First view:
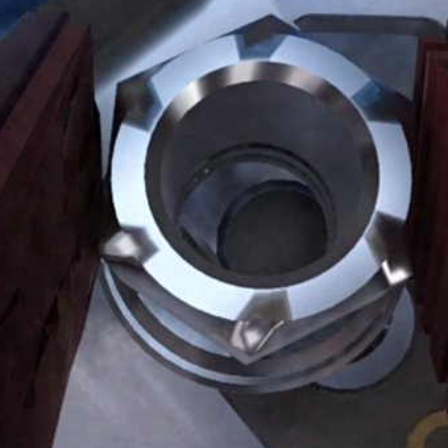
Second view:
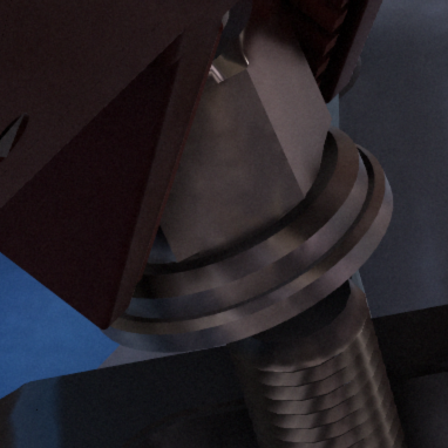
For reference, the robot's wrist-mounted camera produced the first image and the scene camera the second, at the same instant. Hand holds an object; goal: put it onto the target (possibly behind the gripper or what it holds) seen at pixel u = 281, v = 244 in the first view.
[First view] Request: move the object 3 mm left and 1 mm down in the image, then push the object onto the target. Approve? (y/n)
No. That move goes the wrong way. Swing the object's back end 12.0° down in the image, pivoting on its leading end. Move the object 3 mm right and 1 mm down in the image. Then slide it straight on.
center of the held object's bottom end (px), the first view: (253, 234)
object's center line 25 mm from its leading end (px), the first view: (262, 171)
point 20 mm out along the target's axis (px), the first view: (288, 252)
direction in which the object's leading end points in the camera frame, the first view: [-0.01, 0.26, 0.97]
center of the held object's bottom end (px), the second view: (241, 250)
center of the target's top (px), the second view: (289, 298)
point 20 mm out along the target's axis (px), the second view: (244, 147)
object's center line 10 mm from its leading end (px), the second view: (202, 168)
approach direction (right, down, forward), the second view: [0.18, 0.68, 0.71]
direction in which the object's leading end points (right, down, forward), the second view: [0.33, 0.75, 0.58]
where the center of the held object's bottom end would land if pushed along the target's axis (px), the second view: (261, 315)
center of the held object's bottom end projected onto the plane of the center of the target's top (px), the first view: (253, 232)
